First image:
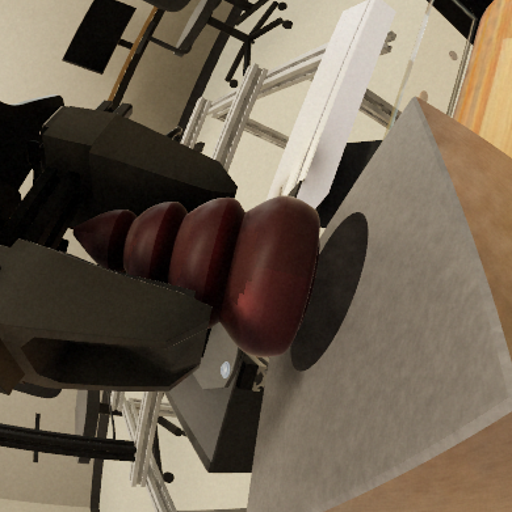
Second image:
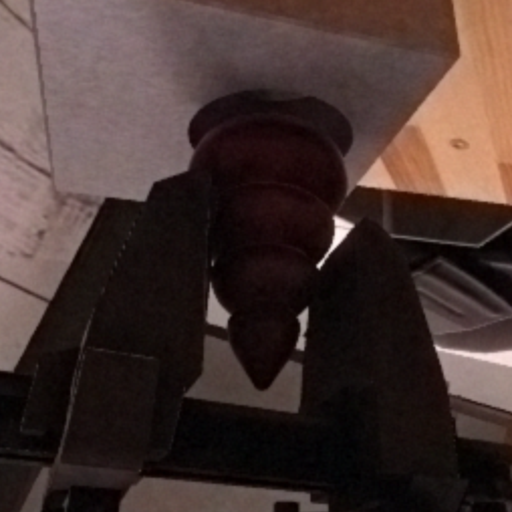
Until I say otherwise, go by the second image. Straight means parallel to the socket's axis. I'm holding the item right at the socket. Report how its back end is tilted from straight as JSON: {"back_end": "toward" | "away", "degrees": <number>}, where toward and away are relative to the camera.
{"back_end": "toward", "degrees": 9}
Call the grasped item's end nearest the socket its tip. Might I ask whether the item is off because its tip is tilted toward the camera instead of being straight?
No
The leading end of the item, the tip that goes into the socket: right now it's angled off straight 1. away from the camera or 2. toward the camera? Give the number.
1
